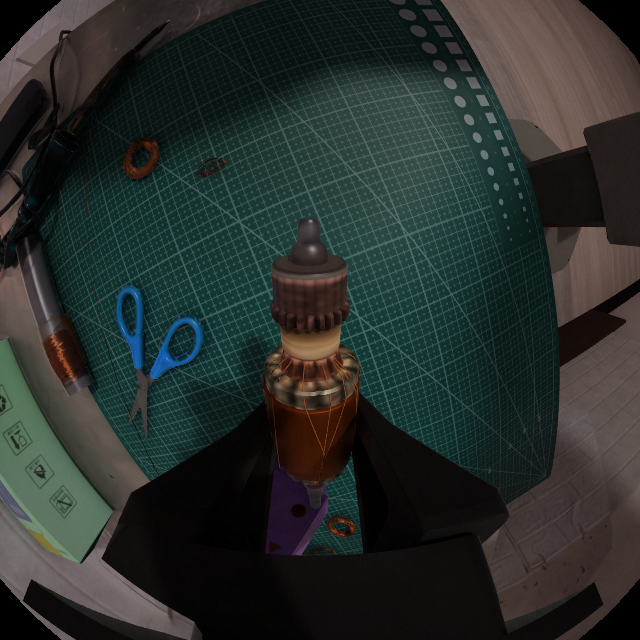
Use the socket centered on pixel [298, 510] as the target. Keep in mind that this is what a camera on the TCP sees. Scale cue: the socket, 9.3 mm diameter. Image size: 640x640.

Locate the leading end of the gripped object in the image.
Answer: (315, 504)

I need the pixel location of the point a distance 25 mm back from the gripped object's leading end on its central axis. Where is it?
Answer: (314, 486)

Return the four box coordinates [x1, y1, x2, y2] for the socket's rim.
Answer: [291, 504, 306, 517]

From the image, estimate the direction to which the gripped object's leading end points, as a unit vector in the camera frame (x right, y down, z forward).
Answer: [0.00, 0.88, 0.48]

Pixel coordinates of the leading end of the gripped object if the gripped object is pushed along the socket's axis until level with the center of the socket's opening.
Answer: (315, 512)

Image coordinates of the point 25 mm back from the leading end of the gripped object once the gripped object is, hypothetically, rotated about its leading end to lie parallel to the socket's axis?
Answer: (314, 488)

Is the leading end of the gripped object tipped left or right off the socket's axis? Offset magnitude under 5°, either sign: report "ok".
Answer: ok

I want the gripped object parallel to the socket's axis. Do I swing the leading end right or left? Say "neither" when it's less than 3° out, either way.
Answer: neither

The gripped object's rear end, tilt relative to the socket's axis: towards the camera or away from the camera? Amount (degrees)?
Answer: 3° away

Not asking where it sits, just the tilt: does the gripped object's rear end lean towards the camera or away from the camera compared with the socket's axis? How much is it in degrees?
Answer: 3° away

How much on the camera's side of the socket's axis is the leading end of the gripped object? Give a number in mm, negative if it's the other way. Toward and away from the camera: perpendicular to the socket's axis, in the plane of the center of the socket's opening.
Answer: 2.3
